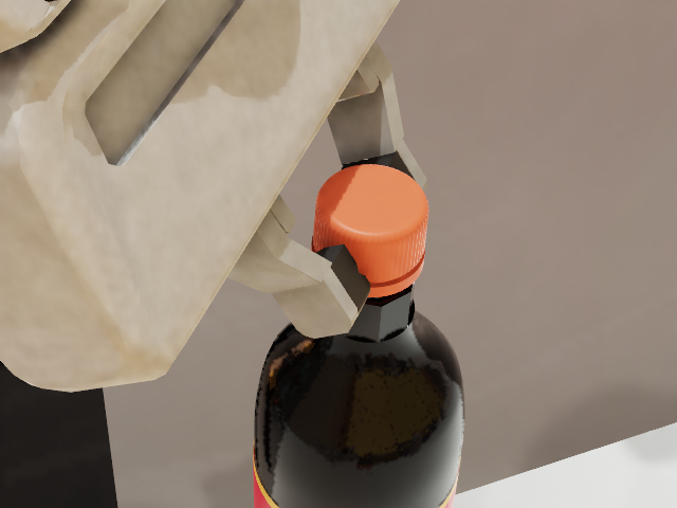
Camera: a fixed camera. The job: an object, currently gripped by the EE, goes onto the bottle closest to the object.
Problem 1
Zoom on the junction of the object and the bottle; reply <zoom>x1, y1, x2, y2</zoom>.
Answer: <zoom>260, 150, 450, 340</zoom>
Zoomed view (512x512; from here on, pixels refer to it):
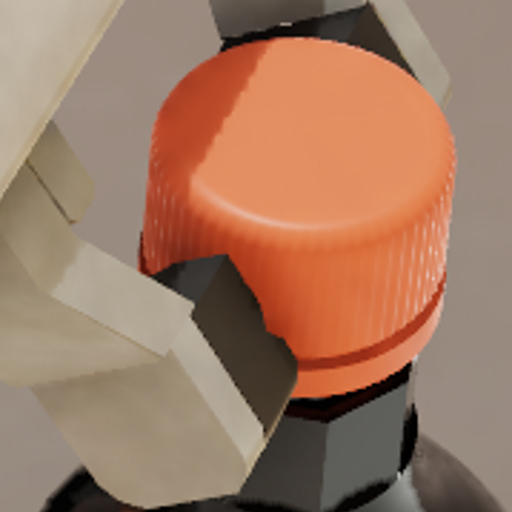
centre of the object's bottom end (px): x=289, y=287
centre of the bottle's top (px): x=299, y=326
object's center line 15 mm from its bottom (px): x=300, y=180
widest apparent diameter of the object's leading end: 306 px
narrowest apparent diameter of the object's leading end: 218 px
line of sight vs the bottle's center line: 41°
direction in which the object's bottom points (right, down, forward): [-0.06, 0.69, 0.72]
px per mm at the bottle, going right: 10.1
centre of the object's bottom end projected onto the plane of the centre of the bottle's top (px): x=288, y=302
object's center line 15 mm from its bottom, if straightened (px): x=296, y=185

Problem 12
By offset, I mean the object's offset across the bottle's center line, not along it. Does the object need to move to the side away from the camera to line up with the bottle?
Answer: No

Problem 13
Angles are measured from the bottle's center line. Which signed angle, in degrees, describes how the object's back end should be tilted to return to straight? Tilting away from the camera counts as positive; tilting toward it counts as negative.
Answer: -3°

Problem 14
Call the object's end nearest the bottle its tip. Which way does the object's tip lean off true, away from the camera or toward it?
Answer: Toward
